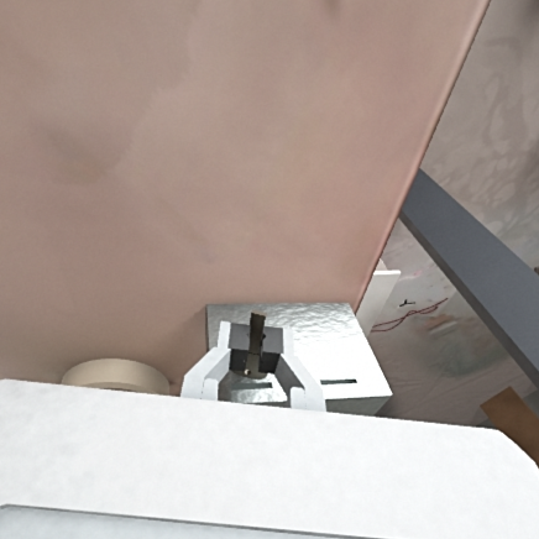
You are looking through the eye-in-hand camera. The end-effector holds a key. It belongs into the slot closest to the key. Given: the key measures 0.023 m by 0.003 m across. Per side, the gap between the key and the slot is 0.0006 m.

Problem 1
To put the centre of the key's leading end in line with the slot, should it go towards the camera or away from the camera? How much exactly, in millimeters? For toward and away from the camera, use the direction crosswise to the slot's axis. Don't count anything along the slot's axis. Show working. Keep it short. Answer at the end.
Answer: Leading end at (246, 375), slot at (252, 386)
Gap along the axis ≈ 1.9 mm
Pushed straight in, it lands at (246, 377)
Its miss has a component of 7.4 px away from the camera
Scale that way ≈ 1.47 px/mm
Offset = 7.4 / 1.47 = 5.0 mm
=> Towards, 5.0 mm
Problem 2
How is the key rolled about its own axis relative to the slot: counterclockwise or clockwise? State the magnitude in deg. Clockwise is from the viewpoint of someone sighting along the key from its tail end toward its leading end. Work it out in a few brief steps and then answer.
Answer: Across its leading end, its midline runs from (233, 371) to (260, 378)
Matched to the slot, that would run from (233, 376) to (260, 374)
So it's rolled about 21° clockwise
=> Clockwise, 21°
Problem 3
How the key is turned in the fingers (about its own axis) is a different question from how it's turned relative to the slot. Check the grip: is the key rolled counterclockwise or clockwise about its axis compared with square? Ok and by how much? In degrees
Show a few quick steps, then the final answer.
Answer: Across its leading end, its midline runs from (233, 371) to (260, 378)
Square in the fingers, that would run from (233, 374) to (260, 376)
So it's rolled about 10° clockwise
=> Clockwise, 10°
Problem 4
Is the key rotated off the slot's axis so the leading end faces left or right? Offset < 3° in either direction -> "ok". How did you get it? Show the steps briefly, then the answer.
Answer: Leading end at (246, 375)
50 mm back along its center line: (257, 318)
If it were straight, that would be at (259, 317)
The difference has a component of 1.1 px left
At about 2.14 px/mm, that's 1.1 / 2.14 = 0.5 mm
Its tail end leans asin(0.5 / 50) = 1° that way, so its leading end points right
=> ok
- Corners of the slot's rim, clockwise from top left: (231, 383), (271, 381), (273, 388), (231, 390)
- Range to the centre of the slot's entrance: 18.7 cm
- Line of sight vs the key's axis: 32°
